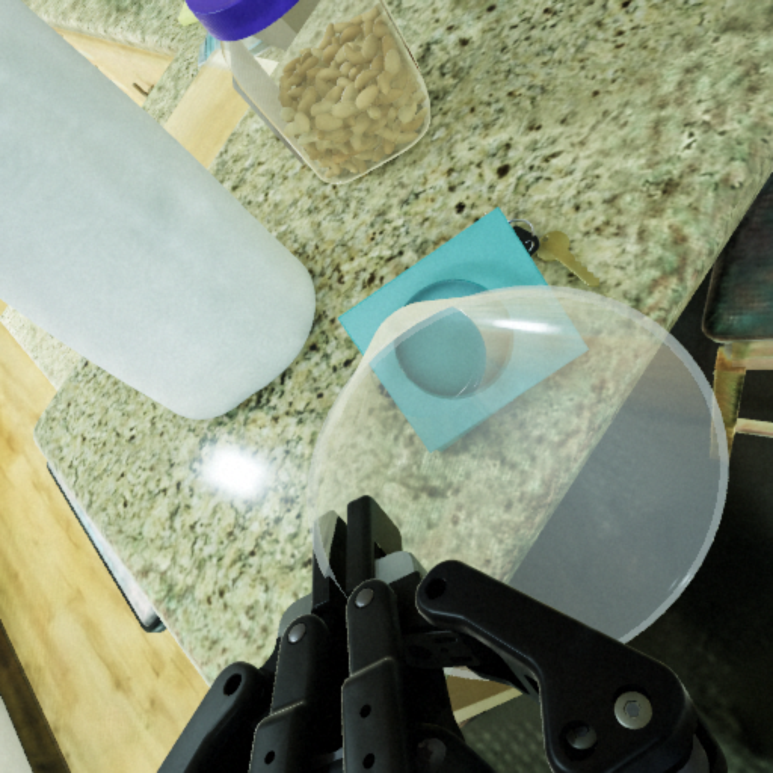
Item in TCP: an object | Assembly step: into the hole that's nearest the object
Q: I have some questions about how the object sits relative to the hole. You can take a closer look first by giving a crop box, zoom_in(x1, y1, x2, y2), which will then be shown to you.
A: zoom_in(280, 210, 650, 580)
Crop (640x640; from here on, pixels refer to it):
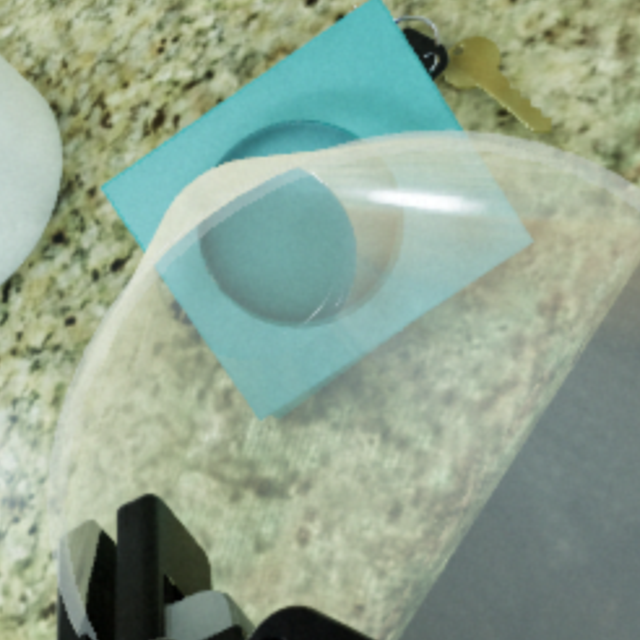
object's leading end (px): (254, 259)
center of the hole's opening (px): (300, 225)
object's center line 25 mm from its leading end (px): (264, 275)
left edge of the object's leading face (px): (160, 260)
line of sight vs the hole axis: 7 degrees
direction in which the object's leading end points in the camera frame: [-0.06, -0.24, 0.97]
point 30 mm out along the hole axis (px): (310, 231)
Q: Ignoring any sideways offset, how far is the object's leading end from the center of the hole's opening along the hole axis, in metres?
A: Can't tell exactly from nearly end-on: about 0.0000 to 0.0190 m. A side view would help.
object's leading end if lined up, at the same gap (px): (302, 226)
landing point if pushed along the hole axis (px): (253, 257)
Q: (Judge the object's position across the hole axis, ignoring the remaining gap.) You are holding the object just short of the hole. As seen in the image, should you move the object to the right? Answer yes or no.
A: Yes
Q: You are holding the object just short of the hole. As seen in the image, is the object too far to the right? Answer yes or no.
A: No
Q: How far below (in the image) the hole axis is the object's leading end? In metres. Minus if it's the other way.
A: 0.0109
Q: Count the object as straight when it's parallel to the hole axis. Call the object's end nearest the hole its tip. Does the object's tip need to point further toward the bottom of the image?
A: Yes
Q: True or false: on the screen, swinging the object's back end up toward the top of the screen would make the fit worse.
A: False
